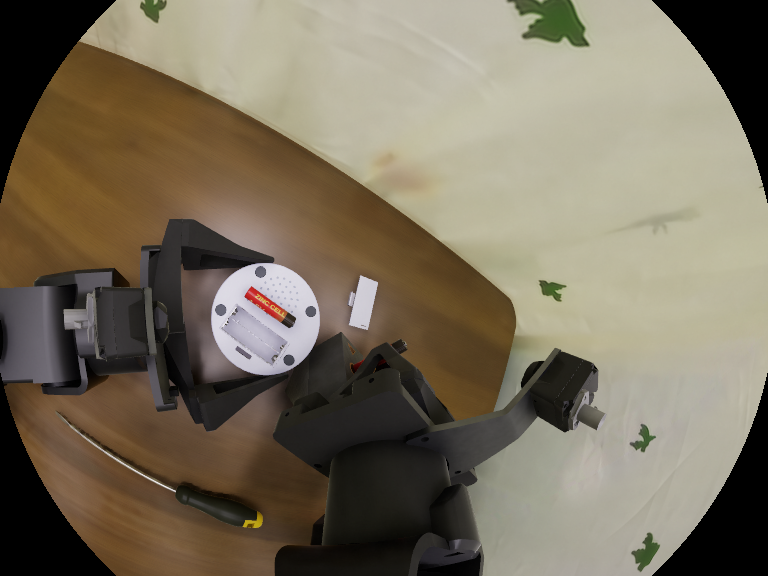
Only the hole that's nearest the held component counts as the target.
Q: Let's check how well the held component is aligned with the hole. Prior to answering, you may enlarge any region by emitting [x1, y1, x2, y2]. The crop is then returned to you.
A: [300, 320, 400, 420]
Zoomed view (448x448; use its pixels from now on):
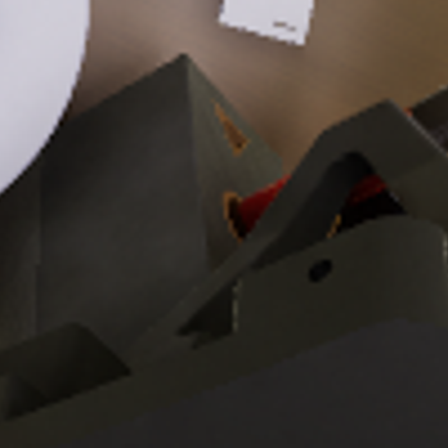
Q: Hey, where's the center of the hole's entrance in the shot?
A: (246, 228)
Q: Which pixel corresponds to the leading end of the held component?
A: (253, 226)
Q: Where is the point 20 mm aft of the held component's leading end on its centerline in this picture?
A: (351, 173)
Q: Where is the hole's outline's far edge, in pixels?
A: (256, 223)
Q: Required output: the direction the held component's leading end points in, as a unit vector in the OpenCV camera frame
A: [-0.85, 0.52, 0.09]
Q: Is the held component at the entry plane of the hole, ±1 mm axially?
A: yes
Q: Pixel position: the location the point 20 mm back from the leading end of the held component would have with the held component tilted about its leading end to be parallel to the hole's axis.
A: (351, 173)
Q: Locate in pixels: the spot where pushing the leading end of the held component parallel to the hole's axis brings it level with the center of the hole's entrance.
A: (252, 227)
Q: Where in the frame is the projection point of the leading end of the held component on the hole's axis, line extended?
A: (248, 227)
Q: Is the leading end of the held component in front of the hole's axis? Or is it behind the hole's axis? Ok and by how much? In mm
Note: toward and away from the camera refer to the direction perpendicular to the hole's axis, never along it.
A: Unclear from this view: probably between 3.0 mm in front and 8.0 mm behind. A closer look or another angle would help.
